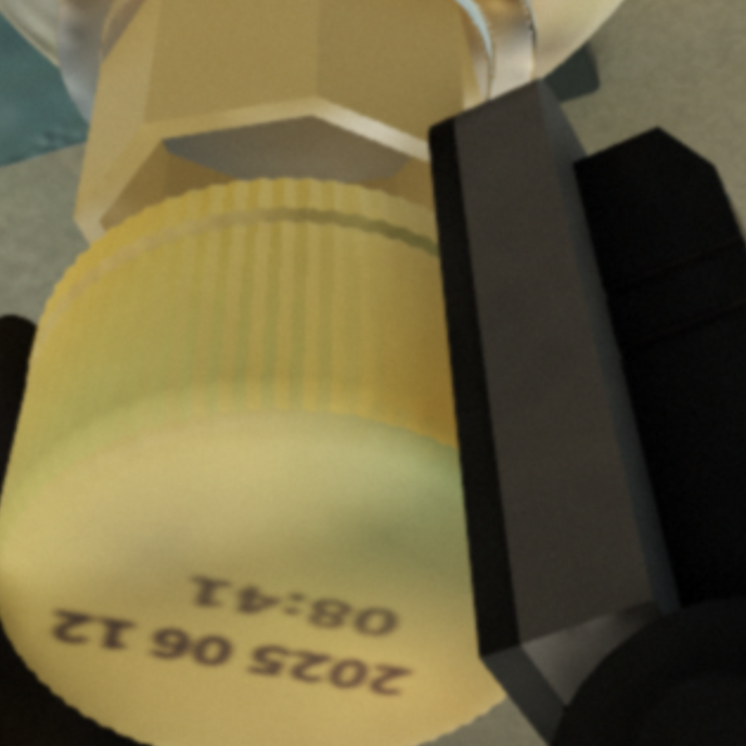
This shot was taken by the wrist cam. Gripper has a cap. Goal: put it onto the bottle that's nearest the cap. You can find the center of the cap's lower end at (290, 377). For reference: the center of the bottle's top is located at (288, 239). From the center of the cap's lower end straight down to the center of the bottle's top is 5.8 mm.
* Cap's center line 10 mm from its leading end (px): (285, 508)
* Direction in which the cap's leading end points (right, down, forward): [-0.01, -0.56, 0.83]
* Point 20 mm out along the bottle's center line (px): (271, 555)
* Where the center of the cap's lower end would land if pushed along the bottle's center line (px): (294, 299)
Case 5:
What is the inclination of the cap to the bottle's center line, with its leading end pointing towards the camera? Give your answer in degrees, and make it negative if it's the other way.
-13
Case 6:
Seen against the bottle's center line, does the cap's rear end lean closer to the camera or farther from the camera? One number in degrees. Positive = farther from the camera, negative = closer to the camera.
-13
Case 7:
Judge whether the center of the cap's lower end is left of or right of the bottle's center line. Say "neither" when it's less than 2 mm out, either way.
neither
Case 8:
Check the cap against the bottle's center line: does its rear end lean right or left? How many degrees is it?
0 deg
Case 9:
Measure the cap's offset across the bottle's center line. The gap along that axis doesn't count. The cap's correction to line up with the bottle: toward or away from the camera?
Toward
